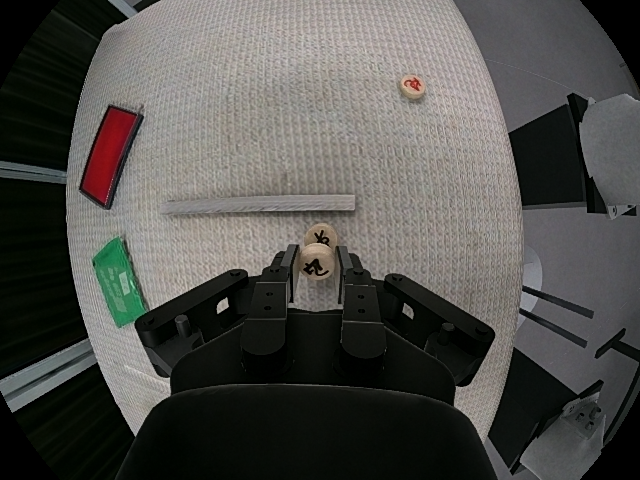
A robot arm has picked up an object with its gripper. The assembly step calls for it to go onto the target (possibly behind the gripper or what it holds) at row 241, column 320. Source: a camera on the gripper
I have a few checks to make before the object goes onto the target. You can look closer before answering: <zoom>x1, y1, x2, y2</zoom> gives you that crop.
<zoom>270, 200, 380, 310</zoom>
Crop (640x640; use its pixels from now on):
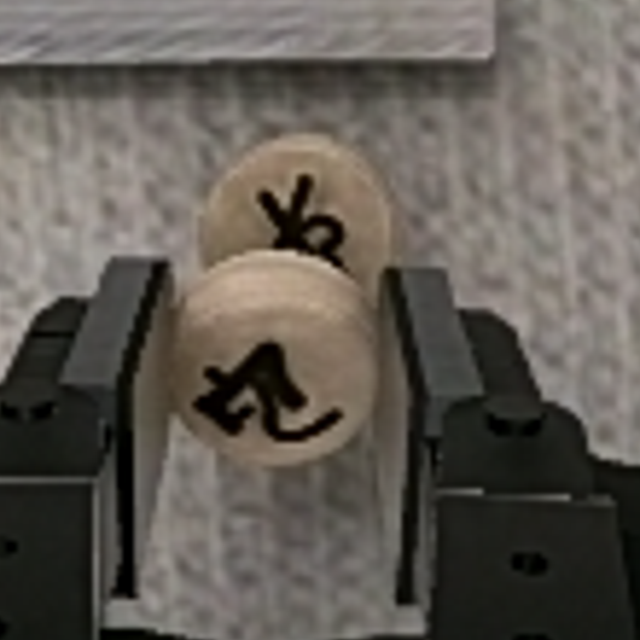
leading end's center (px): [274, 331]
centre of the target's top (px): [296, 241]
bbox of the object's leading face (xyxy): [172, 244, 377, 411]
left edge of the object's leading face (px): [172, 333]
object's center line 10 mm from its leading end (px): [273, 384]
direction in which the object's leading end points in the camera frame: [0.00, -0.53, 0.85]
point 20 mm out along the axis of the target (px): [285, 255]
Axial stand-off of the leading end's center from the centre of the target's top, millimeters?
Can't tell exactly when looking along the axis: roughly 0 to 15 mm. A side view would help.
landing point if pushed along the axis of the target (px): [280, 321]
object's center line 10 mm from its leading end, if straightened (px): [267, 343]
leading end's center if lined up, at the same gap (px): [291, 247]
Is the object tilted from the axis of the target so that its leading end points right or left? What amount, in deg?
3 deg left
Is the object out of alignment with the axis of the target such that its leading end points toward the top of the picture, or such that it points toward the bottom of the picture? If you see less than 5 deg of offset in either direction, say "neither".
up
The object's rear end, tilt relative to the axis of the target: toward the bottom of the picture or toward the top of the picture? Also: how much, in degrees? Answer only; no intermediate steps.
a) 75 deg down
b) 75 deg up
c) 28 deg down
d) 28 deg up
c
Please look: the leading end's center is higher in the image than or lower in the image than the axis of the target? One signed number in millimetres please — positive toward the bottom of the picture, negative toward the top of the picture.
+9.8
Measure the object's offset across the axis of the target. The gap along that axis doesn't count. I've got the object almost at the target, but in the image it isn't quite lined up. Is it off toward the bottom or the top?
bottom
